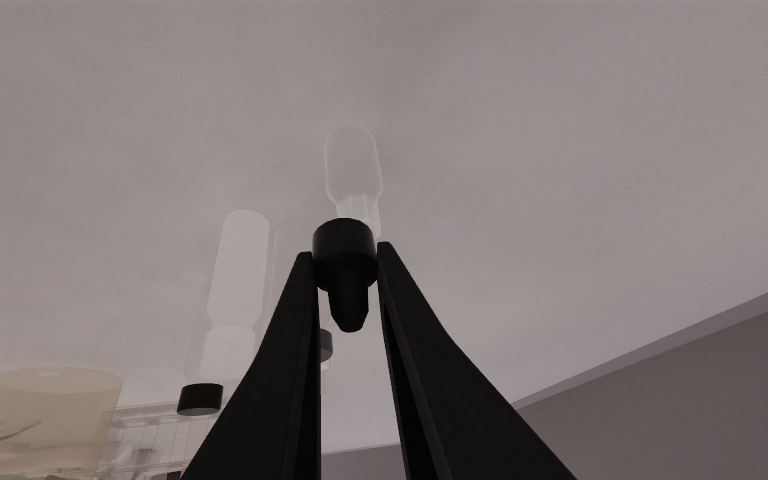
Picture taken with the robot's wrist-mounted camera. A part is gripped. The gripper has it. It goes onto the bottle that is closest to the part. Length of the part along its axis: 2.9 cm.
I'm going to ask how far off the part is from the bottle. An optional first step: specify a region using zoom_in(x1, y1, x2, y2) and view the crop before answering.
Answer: zoom_in(190, 160, 420, 390)
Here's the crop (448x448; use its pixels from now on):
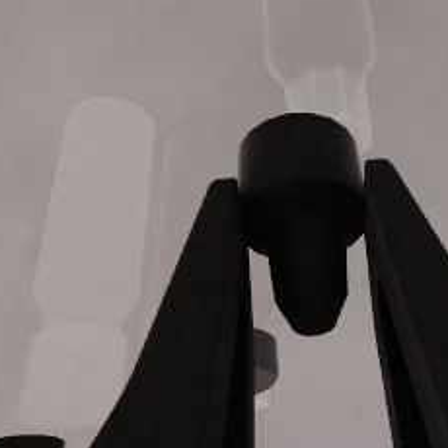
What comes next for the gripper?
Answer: Tilt the part's back end 8.6° farther from the camera, pivoting on its leading end. Shift the part 5.2 mm right and 2.4 mm farther from the camera. Then slide it straight on.
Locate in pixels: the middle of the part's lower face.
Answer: (298, 157)
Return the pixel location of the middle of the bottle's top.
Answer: (330, 141)
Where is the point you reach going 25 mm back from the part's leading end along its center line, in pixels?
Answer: (309, 295)
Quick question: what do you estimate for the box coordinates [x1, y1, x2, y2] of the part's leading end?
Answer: [237, 112, 357, 196]
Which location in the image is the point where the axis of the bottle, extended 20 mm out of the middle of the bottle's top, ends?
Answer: (342, 251)
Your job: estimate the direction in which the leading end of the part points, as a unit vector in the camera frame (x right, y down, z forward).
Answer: [-0.14, -0.70, 0.70]
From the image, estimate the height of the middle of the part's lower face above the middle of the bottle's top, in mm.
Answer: 4.3 mm
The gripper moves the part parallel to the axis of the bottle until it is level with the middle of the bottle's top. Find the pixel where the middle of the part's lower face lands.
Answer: (296, 135)
